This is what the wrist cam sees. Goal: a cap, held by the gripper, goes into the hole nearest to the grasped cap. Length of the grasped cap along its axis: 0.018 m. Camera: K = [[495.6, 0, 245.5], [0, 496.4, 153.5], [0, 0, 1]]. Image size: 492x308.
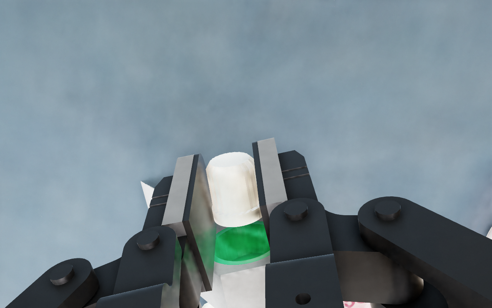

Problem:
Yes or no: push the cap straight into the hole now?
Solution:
No. Shift the cap 4.2 mm nearer to the camera. Then push it straight in.
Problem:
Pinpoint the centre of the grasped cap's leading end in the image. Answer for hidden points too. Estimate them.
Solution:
(240, 213)
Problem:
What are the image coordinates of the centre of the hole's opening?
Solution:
(245, 241)
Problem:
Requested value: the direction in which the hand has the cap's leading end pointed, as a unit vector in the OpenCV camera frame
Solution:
[0.17, 0.93, 0.34]
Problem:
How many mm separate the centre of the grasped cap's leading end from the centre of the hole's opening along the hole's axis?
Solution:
7.1 mm
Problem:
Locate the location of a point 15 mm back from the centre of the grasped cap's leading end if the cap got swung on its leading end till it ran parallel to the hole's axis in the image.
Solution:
(230, 168)
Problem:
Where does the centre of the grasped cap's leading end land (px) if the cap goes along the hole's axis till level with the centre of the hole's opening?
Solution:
(244, 234)
